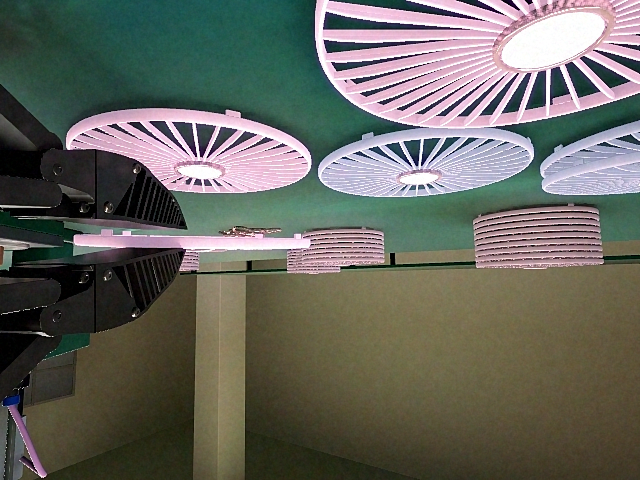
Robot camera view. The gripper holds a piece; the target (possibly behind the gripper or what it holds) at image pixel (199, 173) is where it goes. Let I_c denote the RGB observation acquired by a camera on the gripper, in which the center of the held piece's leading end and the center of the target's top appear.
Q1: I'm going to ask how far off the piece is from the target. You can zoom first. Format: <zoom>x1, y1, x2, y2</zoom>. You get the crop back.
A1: <zoom>40, 10, 380, 350</zoom>
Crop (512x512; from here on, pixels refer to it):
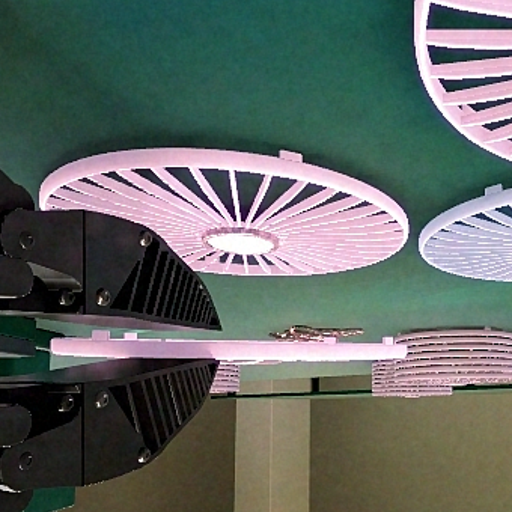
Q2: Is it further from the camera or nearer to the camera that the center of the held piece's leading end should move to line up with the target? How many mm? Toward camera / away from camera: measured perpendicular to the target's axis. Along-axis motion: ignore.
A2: Hard to tell from this view: somewhere between 19.0 mm nearer and 9.0 mm nearer. A closer look or another angle would help.
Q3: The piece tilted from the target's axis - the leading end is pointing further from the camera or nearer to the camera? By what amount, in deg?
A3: 7° nearer
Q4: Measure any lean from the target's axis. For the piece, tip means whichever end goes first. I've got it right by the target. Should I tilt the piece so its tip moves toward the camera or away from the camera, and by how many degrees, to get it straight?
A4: Tip away from the camera, 7°
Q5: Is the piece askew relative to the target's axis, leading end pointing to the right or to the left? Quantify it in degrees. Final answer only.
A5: 0°
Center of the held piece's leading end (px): (245, 334)
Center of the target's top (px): (240, 245)
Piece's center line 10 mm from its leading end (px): (244, 357)
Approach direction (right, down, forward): [-0.02, -0.99, 0.11]
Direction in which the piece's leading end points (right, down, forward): [0.02, -1.00, -0.01]
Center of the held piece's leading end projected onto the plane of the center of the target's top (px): (246, 253)
